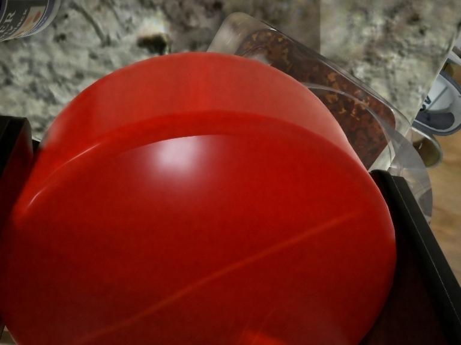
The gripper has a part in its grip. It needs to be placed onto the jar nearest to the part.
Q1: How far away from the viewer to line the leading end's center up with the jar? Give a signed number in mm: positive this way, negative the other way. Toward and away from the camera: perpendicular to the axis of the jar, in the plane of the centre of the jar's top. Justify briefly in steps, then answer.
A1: Leading end at x=197, y=207, jar at x=322, y=222
Gap along the axis ≈ 15.3 mm
Pushed straight on, it lands at x=196, y=175
Its miss has a component of 85.2 px toward the viewer
Scale that way ≈ 4.2 px/mm
Offset = 85.2 / 4.2 = 20.3 mm
Final answer: 20.3

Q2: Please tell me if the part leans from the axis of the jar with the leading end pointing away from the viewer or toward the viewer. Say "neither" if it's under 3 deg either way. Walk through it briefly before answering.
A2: If it were straight, the part would be seen about 26° from end-on
It's seen about 36° from end-on
Its rear end leans 36 - 26 = 10° away from the viewer, so its leading end points toward the viewer
Final answer: Toward
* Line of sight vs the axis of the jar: 32 deg
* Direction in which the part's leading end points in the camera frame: [-0.12, -0.52, 0.84]
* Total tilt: 10 deg
